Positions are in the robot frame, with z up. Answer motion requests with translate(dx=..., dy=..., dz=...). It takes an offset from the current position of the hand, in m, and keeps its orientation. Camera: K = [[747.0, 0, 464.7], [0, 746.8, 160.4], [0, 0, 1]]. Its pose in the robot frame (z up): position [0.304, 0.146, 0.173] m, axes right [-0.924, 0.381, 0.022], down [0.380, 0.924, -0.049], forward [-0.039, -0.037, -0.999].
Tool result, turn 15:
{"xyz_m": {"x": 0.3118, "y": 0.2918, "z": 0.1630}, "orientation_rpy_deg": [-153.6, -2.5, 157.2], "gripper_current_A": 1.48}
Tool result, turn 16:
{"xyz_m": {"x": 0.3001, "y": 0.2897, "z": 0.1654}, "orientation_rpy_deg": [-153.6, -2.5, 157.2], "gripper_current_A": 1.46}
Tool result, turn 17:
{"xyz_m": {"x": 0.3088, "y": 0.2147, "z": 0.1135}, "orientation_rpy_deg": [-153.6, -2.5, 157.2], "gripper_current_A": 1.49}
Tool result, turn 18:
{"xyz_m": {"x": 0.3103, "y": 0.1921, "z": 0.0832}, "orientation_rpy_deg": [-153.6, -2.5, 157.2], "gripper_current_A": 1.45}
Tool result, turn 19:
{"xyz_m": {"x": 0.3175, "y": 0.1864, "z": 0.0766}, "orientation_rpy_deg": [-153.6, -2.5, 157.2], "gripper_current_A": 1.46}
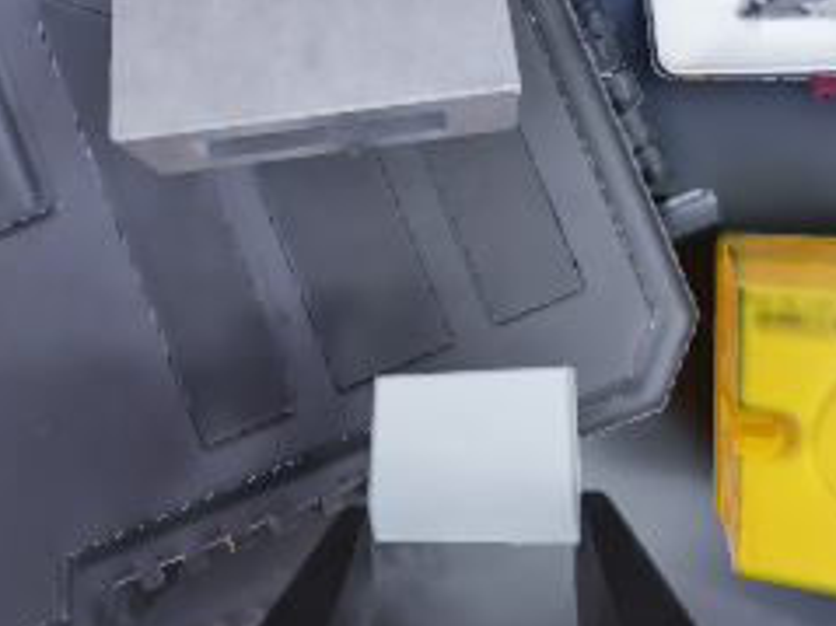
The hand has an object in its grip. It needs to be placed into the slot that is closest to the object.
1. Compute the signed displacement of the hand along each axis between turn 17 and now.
{"x": 0.0087, "y": -0.0283, "z": -0.0369}
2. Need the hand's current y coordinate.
0.1864
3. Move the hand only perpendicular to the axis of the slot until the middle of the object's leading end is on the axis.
translate(dx=0.0133, dy=-0.0080, dz=0.0159)
